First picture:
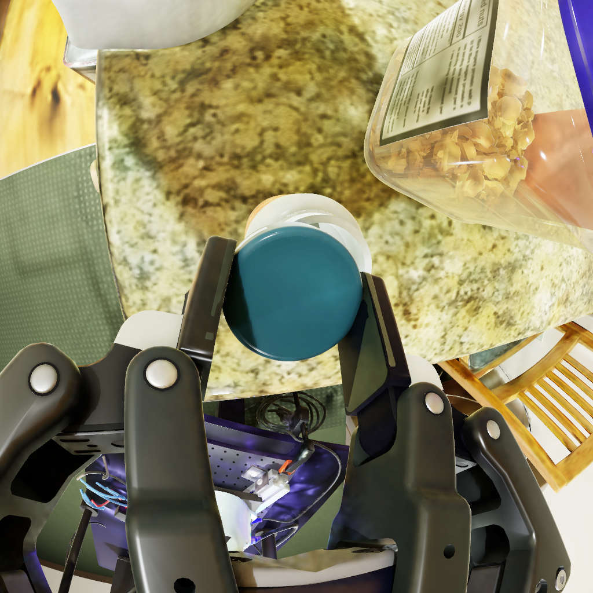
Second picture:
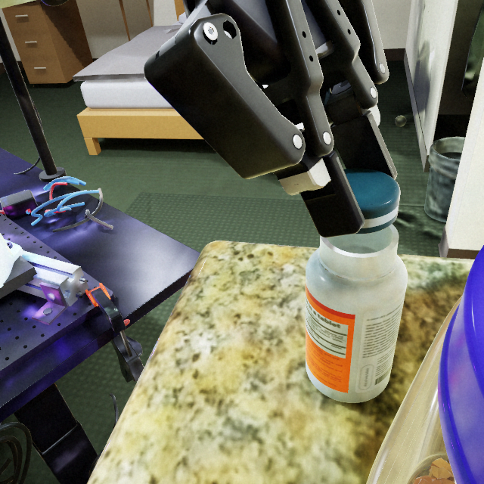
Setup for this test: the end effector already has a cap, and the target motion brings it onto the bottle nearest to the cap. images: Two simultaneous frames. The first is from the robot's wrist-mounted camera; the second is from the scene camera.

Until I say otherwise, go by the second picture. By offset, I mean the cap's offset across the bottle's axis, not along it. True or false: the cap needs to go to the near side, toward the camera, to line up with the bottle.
True
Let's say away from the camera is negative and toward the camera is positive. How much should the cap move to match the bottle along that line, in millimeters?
+11.3 mm
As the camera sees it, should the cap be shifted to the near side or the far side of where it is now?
the near side
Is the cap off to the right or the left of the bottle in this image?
The left
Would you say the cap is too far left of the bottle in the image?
Yes
